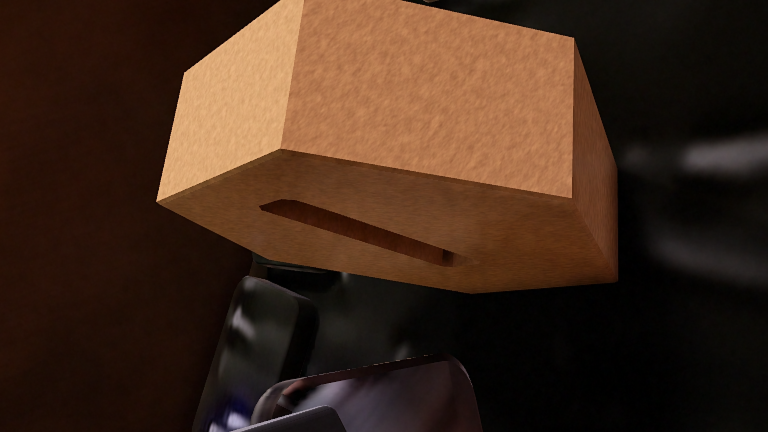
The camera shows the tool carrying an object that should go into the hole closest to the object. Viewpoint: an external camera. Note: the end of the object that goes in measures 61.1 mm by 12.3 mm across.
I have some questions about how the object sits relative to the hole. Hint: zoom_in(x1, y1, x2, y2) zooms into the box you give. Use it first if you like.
zoom_in(130, 72, 490, 432)
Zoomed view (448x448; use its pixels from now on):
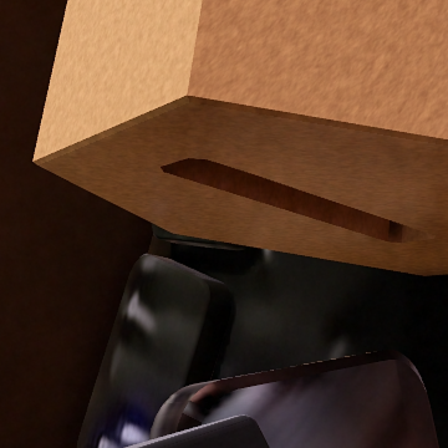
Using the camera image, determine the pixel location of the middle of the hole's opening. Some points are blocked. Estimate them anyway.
[311, 206]
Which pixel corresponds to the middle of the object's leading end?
[295, 365]
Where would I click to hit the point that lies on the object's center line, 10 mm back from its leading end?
[304, 420]
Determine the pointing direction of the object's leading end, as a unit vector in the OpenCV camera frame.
[-0.18, -0.96, 0.22]
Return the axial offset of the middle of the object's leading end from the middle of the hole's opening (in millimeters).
30.5
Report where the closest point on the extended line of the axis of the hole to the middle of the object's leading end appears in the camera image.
[294, 364]
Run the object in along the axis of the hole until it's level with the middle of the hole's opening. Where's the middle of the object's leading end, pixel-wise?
[312, 207]
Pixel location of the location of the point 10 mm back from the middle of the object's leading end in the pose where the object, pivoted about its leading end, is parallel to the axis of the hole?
[289, 421]
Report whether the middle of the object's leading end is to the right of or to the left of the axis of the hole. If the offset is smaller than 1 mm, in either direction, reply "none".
none
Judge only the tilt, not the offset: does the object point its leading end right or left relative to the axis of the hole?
Left
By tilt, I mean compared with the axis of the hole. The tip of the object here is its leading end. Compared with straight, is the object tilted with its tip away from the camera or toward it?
It's tilted with its tip toward the camera.
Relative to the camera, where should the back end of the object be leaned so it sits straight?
Toward the camera
